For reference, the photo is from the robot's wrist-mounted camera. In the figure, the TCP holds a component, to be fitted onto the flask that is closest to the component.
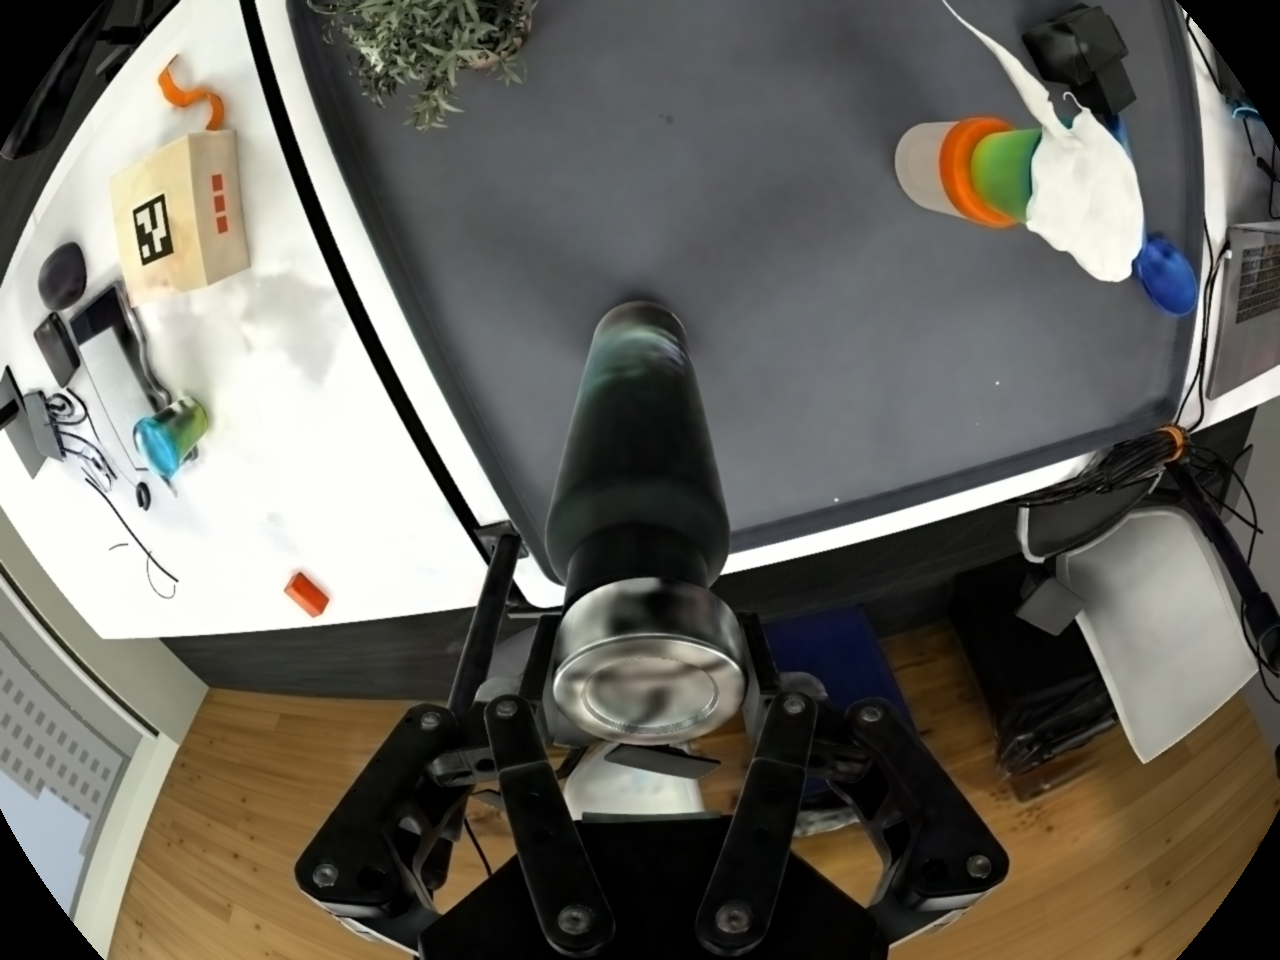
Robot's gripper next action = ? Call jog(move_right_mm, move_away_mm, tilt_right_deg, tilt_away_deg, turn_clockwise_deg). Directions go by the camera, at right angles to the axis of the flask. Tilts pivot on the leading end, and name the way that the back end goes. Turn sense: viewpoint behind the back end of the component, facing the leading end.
jog(-3.9, -0.3, 0, 5, 0)
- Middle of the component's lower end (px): (649, 643)
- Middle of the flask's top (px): (636, 625)
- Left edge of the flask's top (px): (561, 624)
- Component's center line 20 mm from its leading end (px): (650, 694)
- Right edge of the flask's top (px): (712, 623)
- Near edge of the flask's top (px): (636, 572)
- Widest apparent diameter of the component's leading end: 181 px
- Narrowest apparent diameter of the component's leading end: 117 px
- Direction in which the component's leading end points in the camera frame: [0.00, -0.50, 0.86]
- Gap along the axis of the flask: 7.0 mm
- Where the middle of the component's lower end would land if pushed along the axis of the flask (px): (649, 625)
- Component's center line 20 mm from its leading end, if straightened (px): (650, 697)
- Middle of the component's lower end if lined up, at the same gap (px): (636, 642)
